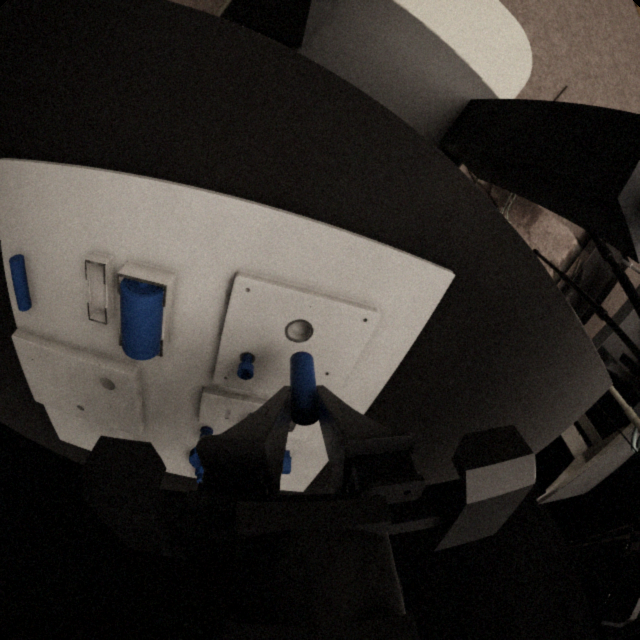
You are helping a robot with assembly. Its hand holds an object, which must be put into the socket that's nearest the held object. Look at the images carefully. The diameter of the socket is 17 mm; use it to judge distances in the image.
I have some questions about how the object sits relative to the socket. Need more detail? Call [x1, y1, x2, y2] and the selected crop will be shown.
[220, 310, 380, 470]
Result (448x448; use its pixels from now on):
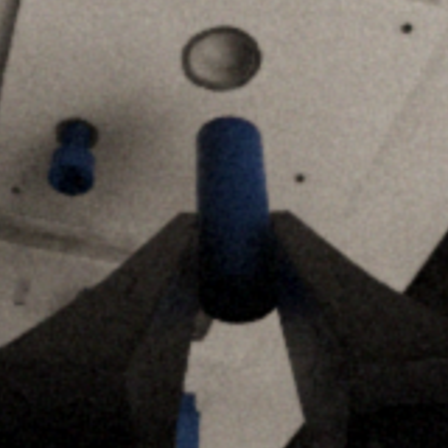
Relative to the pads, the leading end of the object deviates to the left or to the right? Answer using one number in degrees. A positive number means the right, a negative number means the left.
-1
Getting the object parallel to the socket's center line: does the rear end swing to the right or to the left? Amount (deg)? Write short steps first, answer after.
Leading end at (228, 140)
30 mm back along its center line: (233, 231)
If it were straight, that would be at (236, 234)
The difference has a component of 3.3 px to the left
At about 4.67 px/mm, that's 3.3 / 4.67 = 0.7 mm
Its rear end leans asin(0.7 / 30) = 1° that way, so its leading end points to the right
So: right, 1°
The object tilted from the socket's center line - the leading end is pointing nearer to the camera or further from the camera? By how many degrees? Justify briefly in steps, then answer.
Leading end at (228, 140)
30 mm back along its center line: (233, 231)
If it were straight, that would be at (236, 234)
The difference has a component of 2.9 px nearer to the camera
At about 3.04 px/mm, that's 2.9 / 3.04 = 1.0 mm
Its rear end leans asin(1.0 / 30) = 2° that way, so its leading end points further from the camera
So: further, 2°
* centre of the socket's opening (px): (221, 59)
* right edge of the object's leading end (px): (261, 138)
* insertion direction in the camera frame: [-0.10, -0.58, 0.81]
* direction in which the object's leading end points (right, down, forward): [-0.08, -0.55, 0.83]
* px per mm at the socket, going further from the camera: 2.9
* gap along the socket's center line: 32.5 mm
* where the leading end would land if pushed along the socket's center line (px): (221, 58)
